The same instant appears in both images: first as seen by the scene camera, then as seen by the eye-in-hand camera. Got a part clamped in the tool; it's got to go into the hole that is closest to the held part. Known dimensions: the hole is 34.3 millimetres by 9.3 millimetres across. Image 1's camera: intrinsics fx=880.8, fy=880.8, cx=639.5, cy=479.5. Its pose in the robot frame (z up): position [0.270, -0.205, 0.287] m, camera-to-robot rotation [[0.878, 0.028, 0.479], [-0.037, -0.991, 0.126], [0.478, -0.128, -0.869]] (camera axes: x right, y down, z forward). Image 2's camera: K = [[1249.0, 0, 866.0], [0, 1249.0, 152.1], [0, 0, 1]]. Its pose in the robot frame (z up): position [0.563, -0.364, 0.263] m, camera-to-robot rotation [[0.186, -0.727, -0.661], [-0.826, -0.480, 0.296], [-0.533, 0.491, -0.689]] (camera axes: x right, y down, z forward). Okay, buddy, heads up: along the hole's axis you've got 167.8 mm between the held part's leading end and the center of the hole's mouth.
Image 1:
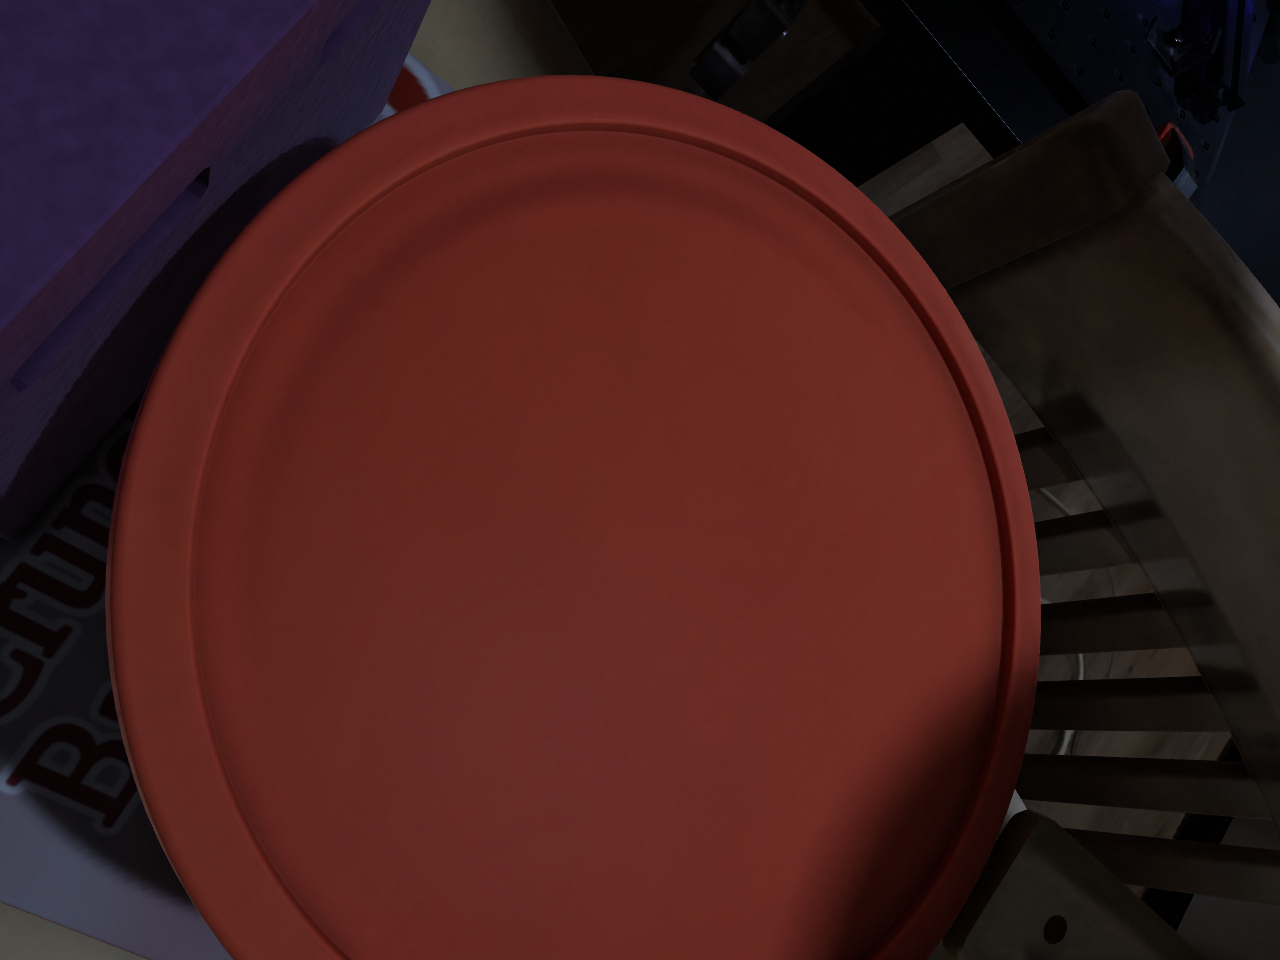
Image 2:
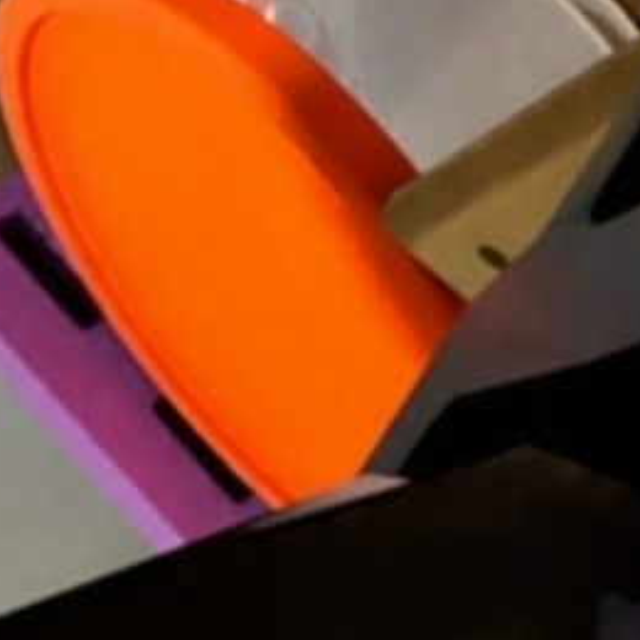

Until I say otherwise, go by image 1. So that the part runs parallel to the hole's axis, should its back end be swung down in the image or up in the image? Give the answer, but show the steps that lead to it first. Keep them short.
Leading end at [988, 877]
20 mm back along its center line: [1054, 930]
If it were straight, that would be at [1053, 922]
The difference has a component of 6.1 px down in the image
At about 5.38 px/mm, that's 6.1 / 5.38 = 1.1 mm
Its back end leans asin(1.1 / 20) = 3° that way, so its leading end points up in the image
So: Up
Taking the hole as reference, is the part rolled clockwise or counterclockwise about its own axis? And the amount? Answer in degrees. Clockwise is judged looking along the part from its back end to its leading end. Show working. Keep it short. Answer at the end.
Across its leading end, its midline runs from [944, 947] to [1030, 809]
Matched to the hole, that would run from [957, 955] to [1017, 804]
So it's rolled about 12° counterclockwise
So: Counterclockwise, 12 degrees
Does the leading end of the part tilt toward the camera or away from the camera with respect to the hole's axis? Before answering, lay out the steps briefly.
If it were straight, the part would be seen about 139° from end-on
It's seen about 136° from end-on
Its back end leans 139 - 136 = 3° toward the camera, so its leading end points away from the camera
So: Away
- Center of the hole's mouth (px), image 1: [117, 276]
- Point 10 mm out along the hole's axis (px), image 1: [194, 329]
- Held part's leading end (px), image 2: [457, 269]
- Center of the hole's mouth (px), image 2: [209, 445]
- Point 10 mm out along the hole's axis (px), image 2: [218, 438]
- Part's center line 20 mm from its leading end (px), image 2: [510, 242]
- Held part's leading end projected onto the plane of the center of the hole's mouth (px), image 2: [209, 446]
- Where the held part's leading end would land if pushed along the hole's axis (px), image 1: [115, 278]
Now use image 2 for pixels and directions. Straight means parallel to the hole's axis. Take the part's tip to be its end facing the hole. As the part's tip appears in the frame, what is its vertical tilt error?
Tip tilted up
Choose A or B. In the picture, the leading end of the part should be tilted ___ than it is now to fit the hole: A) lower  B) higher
A
